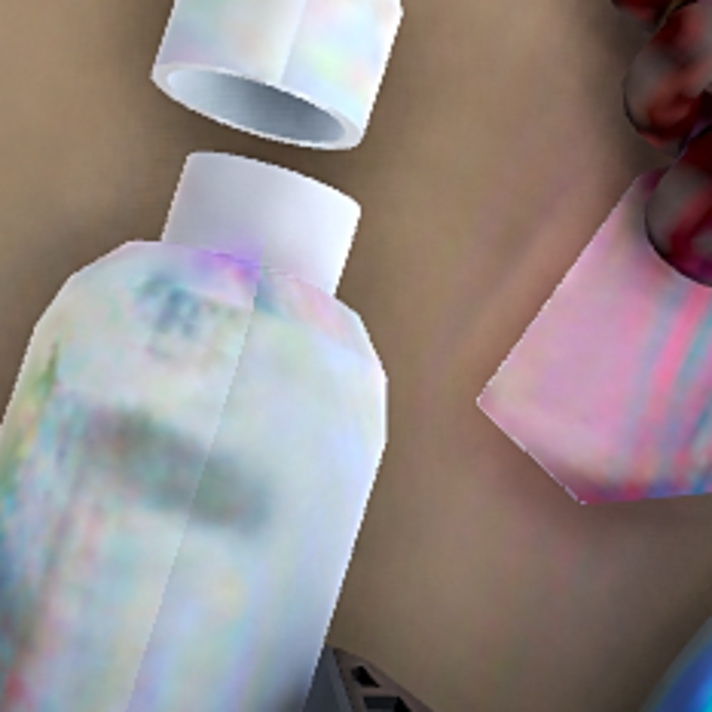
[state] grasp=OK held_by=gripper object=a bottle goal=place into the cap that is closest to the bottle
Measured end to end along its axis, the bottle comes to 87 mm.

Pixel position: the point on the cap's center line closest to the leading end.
[229, 189]
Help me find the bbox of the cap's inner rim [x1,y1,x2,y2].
[167, 69, 346, 142]
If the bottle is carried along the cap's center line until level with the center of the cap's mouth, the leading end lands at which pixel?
[301, 98]
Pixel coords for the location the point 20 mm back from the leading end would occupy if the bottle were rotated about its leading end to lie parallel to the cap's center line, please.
[202, 405]
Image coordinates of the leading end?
[273, 184]
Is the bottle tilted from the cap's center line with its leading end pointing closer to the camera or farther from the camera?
closer
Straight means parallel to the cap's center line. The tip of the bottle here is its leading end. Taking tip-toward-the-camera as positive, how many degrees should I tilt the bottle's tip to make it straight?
-2 degrees
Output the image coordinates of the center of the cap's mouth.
[256, 106]
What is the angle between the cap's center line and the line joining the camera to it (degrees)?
75
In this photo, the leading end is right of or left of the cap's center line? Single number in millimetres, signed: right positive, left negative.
4
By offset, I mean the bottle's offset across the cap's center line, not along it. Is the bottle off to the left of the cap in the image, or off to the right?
It's off to the right.
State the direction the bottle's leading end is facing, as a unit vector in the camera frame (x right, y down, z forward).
[0.31, -0.94, 0.15]
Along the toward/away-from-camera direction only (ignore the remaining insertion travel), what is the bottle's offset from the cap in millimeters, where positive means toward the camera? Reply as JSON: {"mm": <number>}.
{"mm": 7}
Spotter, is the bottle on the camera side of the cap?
Yes
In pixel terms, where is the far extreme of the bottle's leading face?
[267, 200]
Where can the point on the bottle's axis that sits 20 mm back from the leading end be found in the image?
[202, 406]
